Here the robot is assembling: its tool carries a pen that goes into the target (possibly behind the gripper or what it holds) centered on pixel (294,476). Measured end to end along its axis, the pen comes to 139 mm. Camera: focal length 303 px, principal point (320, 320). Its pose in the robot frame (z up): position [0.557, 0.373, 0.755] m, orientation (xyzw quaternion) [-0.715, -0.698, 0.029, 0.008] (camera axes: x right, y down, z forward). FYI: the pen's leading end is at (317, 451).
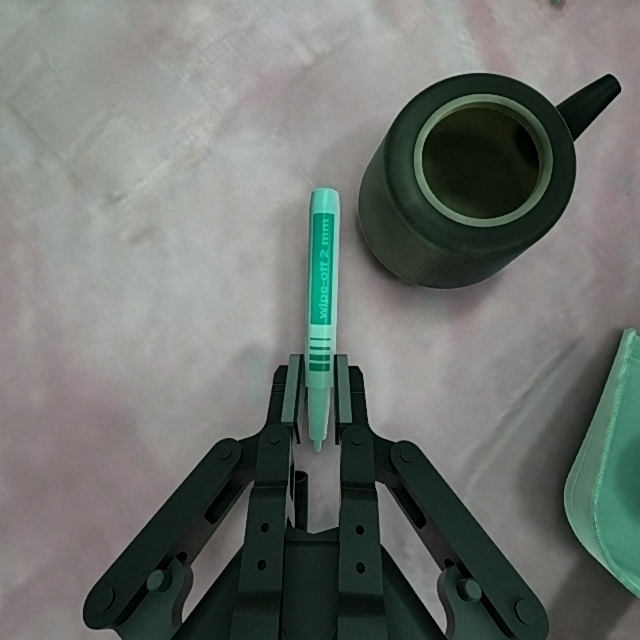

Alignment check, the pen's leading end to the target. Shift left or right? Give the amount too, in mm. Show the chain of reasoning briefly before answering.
Leading end at (317, 451), target at (294, 476)
Gap along the axis ≈ 16.7 mm
Pushed straight in, it lands at (318, 482)
Its miss has a component of 23.7 px right
Scale that way ≈ 1.8 px/mm
Offset = 23.7 / 1.8 = 13.2 mm
Final answer: 13.2 mm left
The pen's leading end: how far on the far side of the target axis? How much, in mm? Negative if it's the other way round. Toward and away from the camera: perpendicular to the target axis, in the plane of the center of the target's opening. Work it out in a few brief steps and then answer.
Leading end at (317, 451), target at (294, 476)
Gap along the axis ≈ 16.7 mm
Pushed straight in, it lands at (318, 482)
Its miss has a component of 7.7 px closer to the camera
Scale that way ≈ 0.84 px/mm
Offset = 7.7 / 0.84 = 9.2 mm
Final answer: -9.2
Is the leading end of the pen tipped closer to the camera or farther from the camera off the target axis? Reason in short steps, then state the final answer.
If it were straight, the pen would be seen about 70° from end-on
It's seen about 64° from end-on
Its back end leans 70 - 64 = 6° closer to the camera, so its leading end points farther from the camera
Final answer: farther
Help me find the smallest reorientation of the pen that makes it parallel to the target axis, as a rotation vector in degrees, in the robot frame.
[0, -6, 3]
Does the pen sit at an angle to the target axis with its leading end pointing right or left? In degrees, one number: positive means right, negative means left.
-3
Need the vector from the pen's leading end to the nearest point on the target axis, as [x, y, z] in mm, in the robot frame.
[0.0, -14.0, -7.9]
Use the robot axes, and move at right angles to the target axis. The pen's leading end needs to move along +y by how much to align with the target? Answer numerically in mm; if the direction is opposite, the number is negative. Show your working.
Move right ≈ -13.2 mm, along [0.00, 1.00, -0.09]
Move farther from the camera ≈ 9.1 mm, along [0.00, -0.09, -1.00]
y: -13.2 × 1.0 + 9.1 × -0.09 = -14.0 mm
Final answer: -14.0
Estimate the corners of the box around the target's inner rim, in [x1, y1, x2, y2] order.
[283, 471, 304, 481]
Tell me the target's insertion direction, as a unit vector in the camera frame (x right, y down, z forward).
[0.02, 1.00, -0.05]
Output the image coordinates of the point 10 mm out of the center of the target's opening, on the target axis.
(293, 458)
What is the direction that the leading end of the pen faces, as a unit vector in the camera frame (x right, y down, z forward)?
[-0.03, 1.00, 0.05]
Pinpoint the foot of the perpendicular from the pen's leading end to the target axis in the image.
(293, 446)
